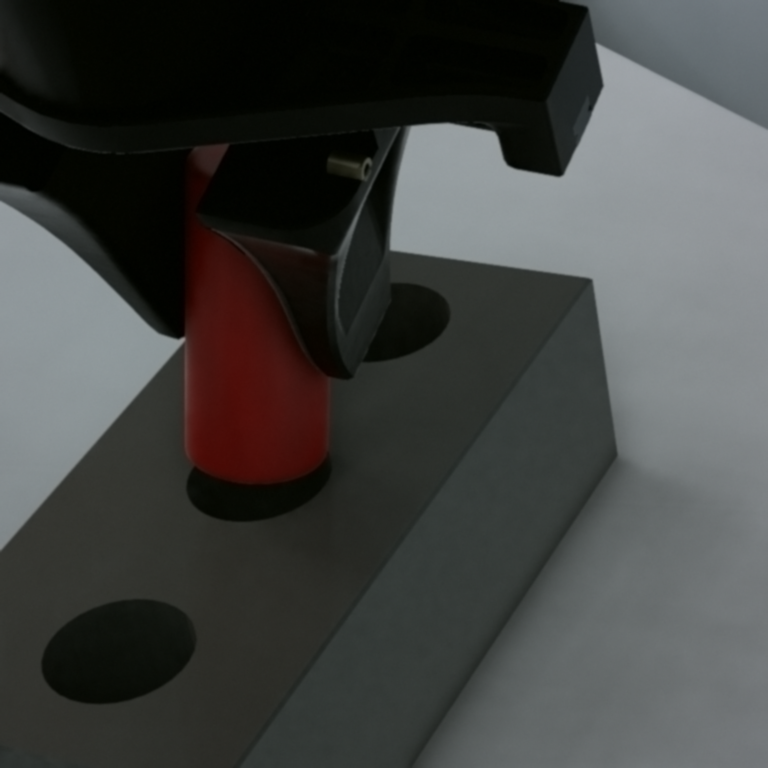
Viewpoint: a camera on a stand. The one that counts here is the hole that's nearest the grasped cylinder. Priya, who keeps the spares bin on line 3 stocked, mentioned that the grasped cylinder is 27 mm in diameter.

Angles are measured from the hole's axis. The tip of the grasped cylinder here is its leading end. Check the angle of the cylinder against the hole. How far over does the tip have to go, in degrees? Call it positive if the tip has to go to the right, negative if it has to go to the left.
+12.3°
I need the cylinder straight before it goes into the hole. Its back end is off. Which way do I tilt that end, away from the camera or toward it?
Toward the camera.
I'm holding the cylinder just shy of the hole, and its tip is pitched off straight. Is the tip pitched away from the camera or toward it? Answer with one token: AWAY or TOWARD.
TOWARD
